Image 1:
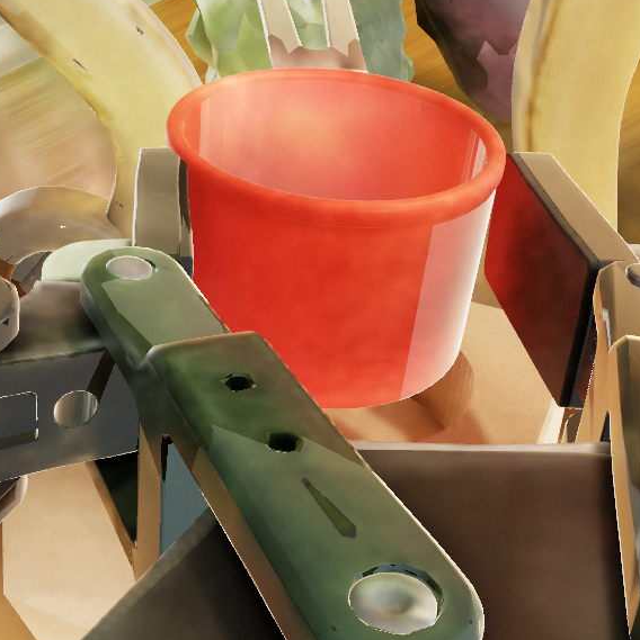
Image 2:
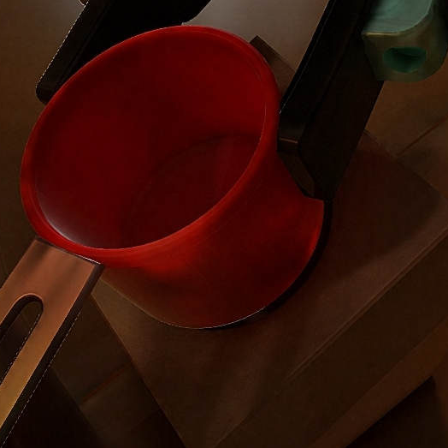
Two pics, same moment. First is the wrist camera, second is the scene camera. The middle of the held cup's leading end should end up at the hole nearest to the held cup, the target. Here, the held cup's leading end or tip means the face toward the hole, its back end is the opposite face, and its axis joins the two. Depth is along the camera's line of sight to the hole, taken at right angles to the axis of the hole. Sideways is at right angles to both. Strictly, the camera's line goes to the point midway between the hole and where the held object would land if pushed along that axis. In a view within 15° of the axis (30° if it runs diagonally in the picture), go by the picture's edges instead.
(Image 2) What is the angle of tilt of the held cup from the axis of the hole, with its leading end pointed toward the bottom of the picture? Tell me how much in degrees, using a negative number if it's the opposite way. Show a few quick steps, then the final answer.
Leading end at (217, 223)
30 mm back along its center line: (156, 148)
If it were straight, that would be at (147, 161)
The difference has a component of 15.4 px toward the top of the picture
At about 5.38 px/mm, that's 15.4 / 5.38 = 2.9 mm
Its back end leans asin(2.9 / 30) = 6° that way, so its leading end points toward the bottom of the picture
=> 6
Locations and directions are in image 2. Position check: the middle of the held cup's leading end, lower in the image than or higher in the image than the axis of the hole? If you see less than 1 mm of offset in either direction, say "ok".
lower
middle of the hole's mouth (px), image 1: (321, 360)
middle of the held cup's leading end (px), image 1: (311, 319)
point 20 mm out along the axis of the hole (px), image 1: (334, 253)
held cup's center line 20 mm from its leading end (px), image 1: (323, 216)
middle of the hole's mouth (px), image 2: (227, 221)
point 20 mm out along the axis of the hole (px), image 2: (186, 184)
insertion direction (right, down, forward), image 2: [0.35, 0.42, 0.84]
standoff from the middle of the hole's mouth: 6.2 mm
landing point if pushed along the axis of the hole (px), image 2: (229, 234)
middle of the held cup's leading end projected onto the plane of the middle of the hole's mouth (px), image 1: (308, 351)
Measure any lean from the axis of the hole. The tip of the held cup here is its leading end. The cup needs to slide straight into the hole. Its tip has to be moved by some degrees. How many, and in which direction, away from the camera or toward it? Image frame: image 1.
6 degrees, toward the camera.
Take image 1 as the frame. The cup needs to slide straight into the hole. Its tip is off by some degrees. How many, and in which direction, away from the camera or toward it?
6 degrees, away from the camera.
